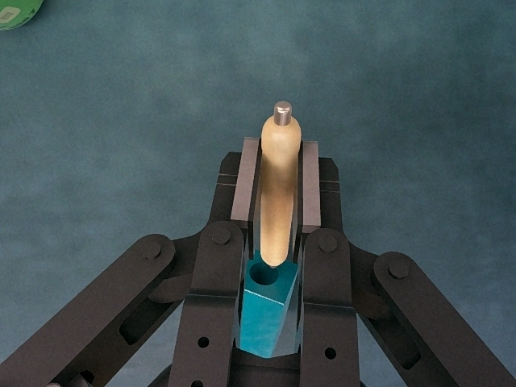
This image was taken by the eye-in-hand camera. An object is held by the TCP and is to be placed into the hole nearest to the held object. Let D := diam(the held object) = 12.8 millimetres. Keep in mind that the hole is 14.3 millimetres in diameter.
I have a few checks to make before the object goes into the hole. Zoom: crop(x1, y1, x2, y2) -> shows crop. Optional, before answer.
crop(220, 180, 370, 330)
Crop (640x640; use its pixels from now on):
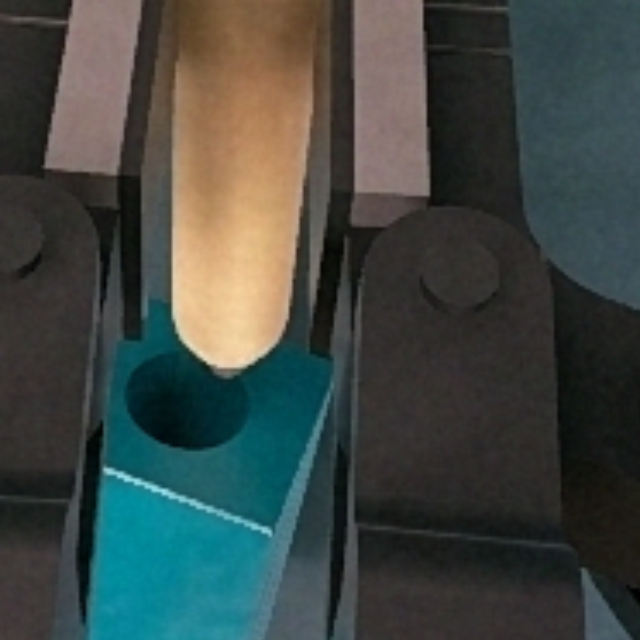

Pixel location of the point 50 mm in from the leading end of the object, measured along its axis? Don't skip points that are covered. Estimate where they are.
(243, 100)

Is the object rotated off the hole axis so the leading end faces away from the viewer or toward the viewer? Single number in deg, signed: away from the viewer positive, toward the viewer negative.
14

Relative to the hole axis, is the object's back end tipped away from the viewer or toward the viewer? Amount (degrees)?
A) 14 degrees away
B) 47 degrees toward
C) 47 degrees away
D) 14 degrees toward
D

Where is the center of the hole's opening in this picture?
(187, 399)

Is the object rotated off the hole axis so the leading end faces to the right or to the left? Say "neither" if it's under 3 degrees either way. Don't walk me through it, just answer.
right

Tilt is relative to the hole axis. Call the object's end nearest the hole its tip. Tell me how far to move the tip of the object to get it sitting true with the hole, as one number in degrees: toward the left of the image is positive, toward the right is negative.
4°

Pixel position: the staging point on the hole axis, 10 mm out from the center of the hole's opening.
(199, 339)

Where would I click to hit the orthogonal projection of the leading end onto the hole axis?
(189, 388)

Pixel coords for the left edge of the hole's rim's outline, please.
(125, 386)

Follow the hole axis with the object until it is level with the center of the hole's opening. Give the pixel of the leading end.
(224, 376)

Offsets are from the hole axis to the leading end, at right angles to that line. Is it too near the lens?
No

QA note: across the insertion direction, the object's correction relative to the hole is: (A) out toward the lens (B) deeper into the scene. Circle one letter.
A

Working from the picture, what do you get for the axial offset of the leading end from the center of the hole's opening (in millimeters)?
2 mm

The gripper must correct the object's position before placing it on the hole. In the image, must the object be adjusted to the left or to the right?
To the left

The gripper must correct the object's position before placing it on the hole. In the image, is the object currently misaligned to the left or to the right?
To the right

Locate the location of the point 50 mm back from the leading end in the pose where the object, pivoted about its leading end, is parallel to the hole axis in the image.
(300, 18)

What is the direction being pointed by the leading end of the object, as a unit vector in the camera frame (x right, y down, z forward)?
[0.00, 0.63, 0.78]
